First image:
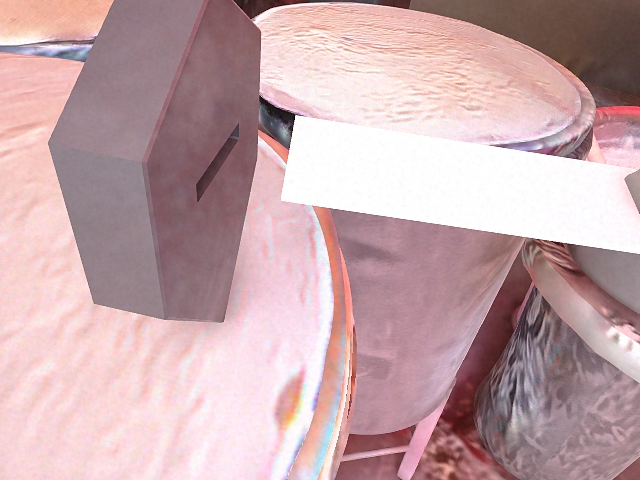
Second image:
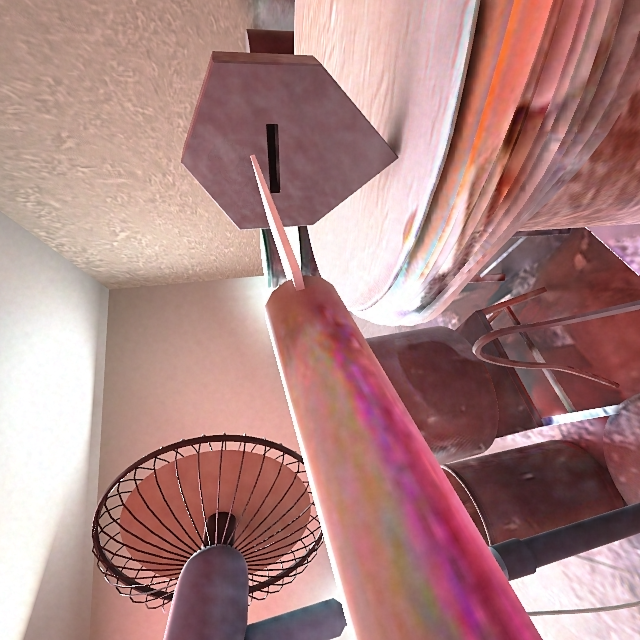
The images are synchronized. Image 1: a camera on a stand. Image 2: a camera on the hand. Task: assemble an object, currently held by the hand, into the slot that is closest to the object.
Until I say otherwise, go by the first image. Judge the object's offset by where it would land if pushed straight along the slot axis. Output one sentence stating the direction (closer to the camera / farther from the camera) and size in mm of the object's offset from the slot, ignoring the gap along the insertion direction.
The object is 8.5 mm closer to the camera.
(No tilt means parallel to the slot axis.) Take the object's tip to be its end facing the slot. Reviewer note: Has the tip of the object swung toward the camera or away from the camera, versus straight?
The tip has swung 8° toward the camera.
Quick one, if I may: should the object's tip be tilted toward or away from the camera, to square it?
Away
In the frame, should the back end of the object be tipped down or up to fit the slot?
down
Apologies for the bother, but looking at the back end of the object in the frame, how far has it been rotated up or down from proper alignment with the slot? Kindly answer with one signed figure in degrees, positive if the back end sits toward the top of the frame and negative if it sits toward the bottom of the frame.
+2°
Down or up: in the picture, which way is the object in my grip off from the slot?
up
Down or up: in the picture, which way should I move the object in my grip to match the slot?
down
